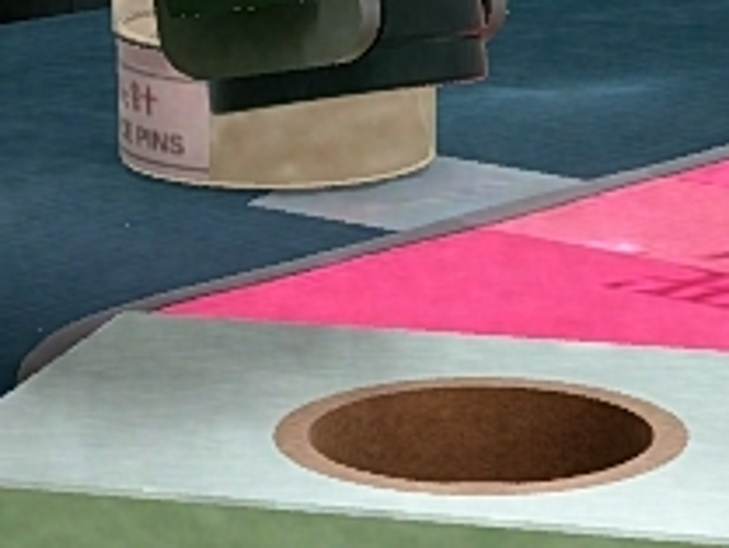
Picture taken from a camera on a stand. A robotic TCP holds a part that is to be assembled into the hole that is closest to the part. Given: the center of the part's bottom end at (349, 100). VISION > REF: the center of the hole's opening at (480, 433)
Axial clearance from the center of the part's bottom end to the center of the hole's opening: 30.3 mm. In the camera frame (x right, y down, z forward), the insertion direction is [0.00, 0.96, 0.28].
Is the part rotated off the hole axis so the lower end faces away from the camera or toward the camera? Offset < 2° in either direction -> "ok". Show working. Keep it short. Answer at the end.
If it were straight, the part would be seen about 79° from end-on
It's seen about 91° from end-on
Its tail end leans 91 - 79 = 12° away from the camera, so its lower end points toward the camera
=> Toward
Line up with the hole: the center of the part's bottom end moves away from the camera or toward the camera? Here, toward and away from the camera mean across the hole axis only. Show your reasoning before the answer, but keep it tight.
Lower end at (349, 100), hole at (480, 433)
Gap along the axis ≈ 30.3 mm
Pushed straight in, it lands at (352, 381)
Its miss has a component of 52.0 px away from the camera
Scale that way ≈ 2.67 px/mm
Offset = 52.0 / 2.67 = 19.5 mm
=> Toward
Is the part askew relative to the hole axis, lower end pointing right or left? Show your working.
Lower end at (349, 100)
10 mm back along its center line: (337, 4)
If it were straight, that would be at (349, 4)
The difference has a component of 11.9 px left
At about 9.67 px/mm, that's 11.9 / 9.67 = 1.2 mm
Its tail end leans asin(1.2 / 10) = 7° that way, so its lower end points right
=> Right
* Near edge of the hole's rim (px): (484, 485)
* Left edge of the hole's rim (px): (306, 433)
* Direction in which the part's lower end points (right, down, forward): [0.12, 0.99, 0.08]
